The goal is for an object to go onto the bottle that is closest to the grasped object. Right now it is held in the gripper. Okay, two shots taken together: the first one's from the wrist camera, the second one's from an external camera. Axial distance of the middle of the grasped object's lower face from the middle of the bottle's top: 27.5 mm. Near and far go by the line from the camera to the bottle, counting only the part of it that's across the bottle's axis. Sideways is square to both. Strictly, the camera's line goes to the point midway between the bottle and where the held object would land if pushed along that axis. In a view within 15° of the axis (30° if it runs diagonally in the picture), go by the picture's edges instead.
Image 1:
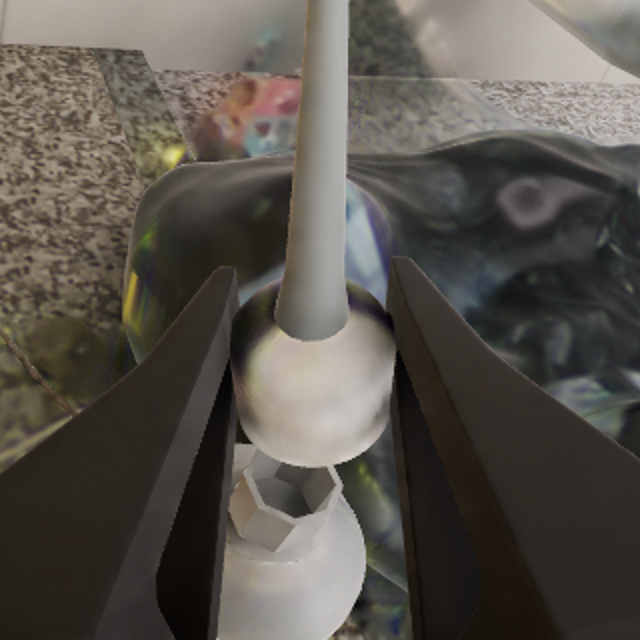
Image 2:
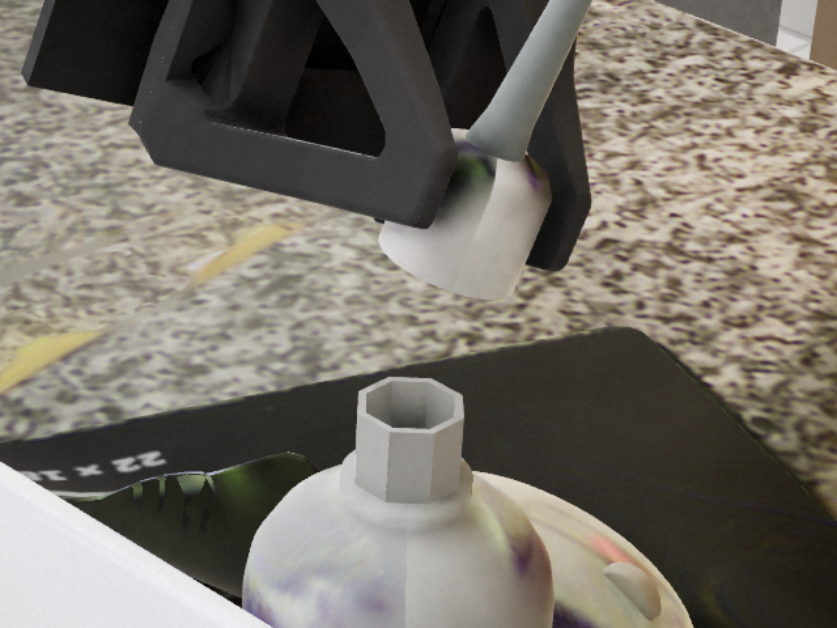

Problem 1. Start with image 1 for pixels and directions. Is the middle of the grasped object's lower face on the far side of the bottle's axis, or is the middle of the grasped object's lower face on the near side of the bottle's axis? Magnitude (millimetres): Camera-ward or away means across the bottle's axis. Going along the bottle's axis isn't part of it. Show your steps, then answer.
Image 1: bottom at (313, 403), bottle at (294, 480)
Image 2: bottom at (446, 263), bottle at (410, 404)
Let g be the gap along the axis, d the offset away from image 1's camera, and s the offset to the right in image 1
s ≈ -4.5 mm
In image 1 it looks 12.7 mm out along the axis: 0.54 g + 0.84 d + 0.02 s = 12.7
In image 2 it looks 24.5 mm out along the axis: 0.85 g - 0.53 d + 0.03 s = 24.5
Solving: g = 27.5 mm, d = -2.4 mm
So: near side, 2.4 mm

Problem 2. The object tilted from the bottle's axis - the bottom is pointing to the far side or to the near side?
far side

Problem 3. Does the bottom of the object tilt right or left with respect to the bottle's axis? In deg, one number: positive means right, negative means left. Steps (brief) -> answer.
Bottom at (313, 403)
50 mm back along its center line: (309, 162)
If it were straight, that would be at (440, 175)
The difference has a component of 117.2 px left
At about 8.17 px/mm, that's 117.2 / 8.17 = 14.3 mm
Its upper end leans asin(14.3 / 50) = 17° that way, so its bottom points right
So: 17

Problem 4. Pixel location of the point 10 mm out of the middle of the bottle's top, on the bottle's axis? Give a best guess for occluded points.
(310, 456)

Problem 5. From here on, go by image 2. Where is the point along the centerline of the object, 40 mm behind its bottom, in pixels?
(530, 54)

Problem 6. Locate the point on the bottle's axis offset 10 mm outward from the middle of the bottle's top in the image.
(413, 355)

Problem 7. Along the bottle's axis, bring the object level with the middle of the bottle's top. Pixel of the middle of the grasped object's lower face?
(437, 399)

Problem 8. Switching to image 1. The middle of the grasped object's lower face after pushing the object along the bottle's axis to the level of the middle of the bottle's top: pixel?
(268, 477)

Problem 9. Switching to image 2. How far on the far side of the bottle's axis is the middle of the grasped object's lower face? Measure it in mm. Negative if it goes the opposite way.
2.3

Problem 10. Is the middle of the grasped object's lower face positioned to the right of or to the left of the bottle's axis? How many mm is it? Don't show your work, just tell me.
right, 4.6 mm

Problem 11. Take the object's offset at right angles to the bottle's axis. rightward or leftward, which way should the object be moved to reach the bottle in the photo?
leftward
